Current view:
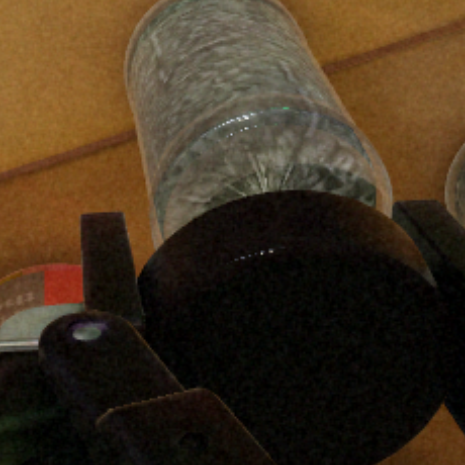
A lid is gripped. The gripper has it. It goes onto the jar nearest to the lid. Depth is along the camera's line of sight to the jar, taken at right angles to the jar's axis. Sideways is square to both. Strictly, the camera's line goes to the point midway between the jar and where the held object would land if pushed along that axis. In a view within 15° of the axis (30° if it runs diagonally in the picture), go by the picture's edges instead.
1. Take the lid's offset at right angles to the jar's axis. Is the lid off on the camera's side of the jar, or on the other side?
the camera's side

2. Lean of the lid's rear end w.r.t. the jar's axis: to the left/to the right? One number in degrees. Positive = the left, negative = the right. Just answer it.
1

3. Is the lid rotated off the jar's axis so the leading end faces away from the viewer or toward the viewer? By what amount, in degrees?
toward, 4°

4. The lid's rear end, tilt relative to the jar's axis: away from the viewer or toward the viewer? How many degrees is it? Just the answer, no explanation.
away, 4°

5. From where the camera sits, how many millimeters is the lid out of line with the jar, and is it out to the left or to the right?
4 mm, to the left

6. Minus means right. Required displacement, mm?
-4 mm
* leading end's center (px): (277, 315)
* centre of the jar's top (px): (273, 222)
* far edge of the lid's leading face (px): (316, 418)
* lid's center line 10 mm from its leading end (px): (292, 363)
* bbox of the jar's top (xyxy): [154, 114, 392, 321]
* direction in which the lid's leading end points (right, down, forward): [-0.05, -0.47, 0.88]

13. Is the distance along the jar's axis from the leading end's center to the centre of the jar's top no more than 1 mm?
no
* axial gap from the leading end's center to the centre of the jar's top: 36 mm
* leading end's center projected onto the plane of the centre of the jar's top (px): (236, 193)
